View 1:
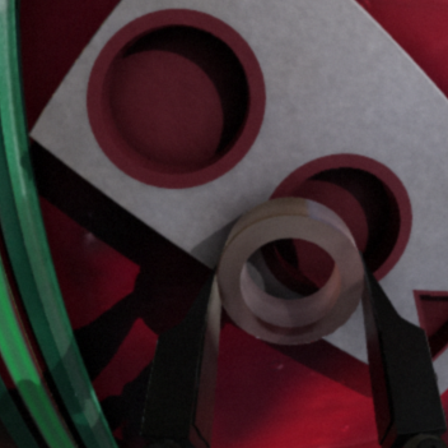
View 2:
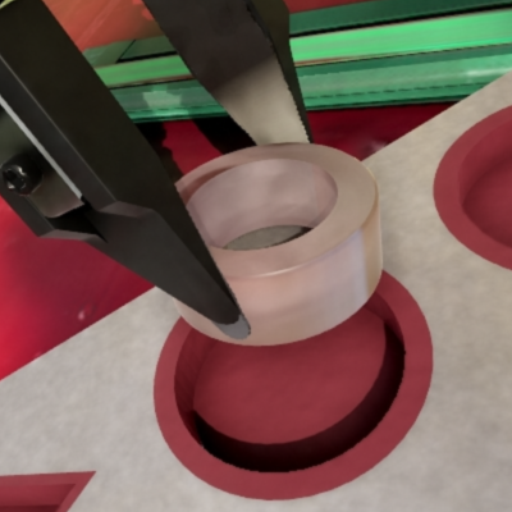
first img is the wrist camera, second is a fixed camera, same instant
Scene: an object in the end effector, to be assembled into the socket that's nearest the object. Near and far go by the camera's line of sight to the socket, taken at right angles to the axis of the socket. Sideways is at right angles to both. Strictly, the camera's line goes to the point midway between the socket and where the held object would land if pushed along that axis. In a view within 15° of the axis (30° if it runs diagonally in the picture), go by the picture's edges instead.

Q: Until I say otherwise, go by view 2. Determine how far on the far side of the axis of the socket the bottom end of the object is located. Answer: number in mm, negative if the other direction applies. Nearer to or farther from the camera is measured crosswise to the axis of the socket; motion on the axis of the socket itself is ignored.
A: 17.3
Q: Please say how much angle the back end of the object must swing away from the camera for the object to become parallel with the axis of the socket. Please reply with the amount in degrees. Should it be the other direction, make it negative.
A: -4.7
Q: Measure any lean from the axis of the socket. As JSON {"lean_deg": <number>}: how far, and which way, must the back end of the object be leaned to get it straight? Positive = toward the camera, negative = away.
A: {"lean_deg": 4.7}
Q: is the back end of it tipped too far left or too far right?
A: right
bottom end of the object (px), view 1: (290, 260)
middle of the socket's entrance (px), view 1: (339, 231)
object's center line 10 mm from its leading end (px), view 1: (290, 274)
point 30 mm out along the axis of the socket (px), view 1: (369, 277)
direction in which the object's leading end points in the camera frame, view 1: [-0.02, -0.27, 0.96]
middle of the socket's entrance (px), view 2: (281, 357)
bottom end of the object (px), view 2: (273, 268)
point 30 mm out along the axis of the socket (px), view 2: (226, 252)
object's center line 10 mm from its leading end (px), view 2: (264, 229)
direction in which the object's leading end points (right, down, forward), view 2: [0.24, 0.75, 0.62]
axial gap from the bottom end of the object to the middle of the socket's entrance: 4.7 mm
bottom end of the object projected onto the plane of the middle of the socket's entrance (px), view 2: (279, 282)
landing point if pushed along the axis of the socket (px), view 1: (288, 253)
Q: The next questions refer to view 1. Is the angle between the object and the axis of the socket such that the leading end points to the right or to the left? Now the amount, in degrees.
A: 6.9° right
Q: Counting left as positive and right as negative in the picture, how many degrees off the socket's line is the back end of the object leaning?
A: 6.9°
